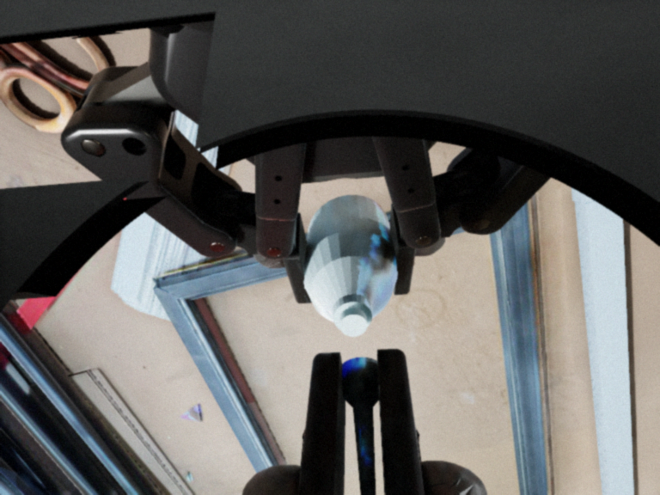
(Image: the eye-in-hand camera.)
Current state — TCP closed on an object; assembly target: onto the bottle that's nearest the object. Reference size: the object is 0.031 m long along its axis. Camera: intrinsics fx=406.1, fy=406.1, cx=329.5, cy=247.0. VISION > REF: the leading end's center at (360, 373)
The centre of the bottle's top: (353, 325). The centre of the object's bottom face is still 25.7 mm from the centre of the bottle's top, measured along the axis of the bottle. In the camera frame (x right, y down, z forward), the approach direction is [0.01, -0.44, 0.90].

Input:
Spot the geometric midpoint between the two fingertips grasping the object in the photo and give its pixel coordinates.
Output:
(360, 375)

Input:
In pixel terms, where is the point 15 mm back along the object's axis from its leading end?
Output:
(364, 426)

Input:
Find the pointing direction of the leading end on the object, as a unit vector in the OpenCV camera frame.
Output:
[0.01, -0.56, 0.83]

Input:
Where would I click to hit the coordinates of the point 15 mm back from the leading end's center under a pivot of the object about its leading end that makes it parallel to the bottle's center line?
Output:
(364, 420)

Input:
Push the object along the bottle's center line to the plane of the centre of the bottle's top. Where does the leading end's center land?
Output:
(355, 316)

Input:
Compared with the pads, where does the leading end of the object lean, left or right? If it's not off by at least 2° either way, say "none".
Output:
left

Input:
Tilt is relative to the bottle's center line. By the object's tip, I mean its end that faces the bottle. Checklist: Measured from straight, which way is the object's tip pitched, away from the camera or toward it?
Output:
The tip is pitched 8° toward the camera.

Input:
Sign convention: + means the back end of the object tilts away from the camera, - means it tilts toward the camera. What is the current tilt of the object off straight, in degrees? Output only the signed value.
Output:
+8

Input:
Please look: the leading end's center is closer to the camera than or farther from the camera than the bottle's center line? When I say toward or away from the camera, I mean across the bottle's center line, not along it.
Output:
closer

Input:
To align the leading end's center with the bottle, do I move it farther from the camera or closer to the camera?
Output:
farther
